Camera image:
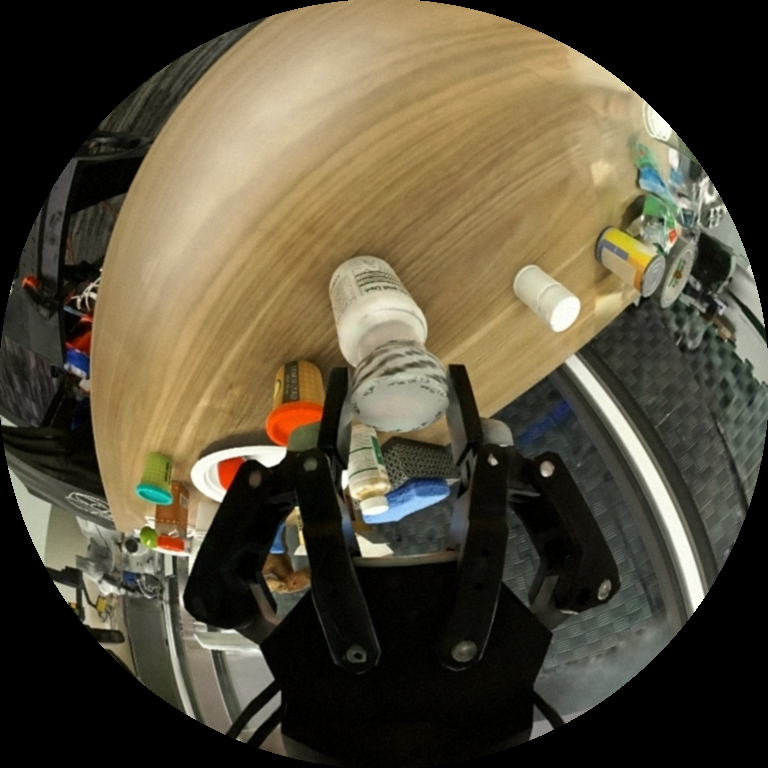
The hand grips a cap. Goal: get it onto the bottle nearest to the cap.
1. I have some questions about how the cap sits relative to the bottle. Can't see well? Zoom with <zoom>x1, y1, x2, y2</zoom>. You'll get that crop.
<zoom>300, 290, 450, 440</zoom>
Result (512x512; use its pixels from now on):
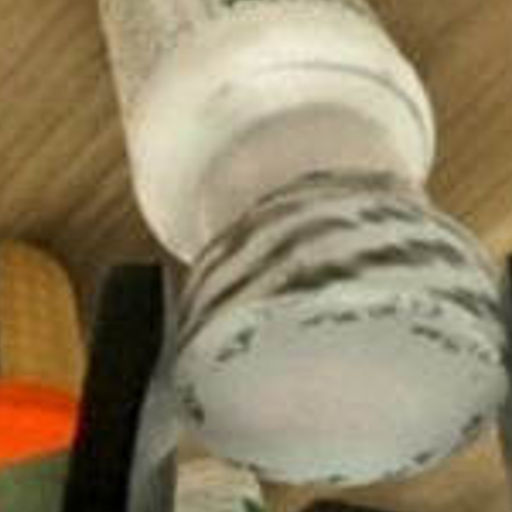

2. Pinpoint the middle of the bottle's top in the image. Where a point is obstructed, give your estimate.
(327, 260)

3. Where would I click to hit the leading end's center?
(340, 295)

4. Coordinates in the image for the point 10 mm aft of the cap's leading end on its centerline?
(342, 358)

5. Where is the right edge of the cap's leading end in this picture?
(489, 266)

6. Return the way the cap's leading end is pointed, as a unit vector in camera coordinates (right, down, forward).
[0.01, -0.76, 0.65]

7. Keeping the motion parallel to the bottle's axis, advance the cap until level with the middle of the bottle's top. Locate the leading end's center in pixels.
(325, 258)

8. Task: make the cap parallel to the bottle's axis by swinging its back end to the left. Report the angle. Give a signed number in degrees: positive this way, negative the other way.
-14
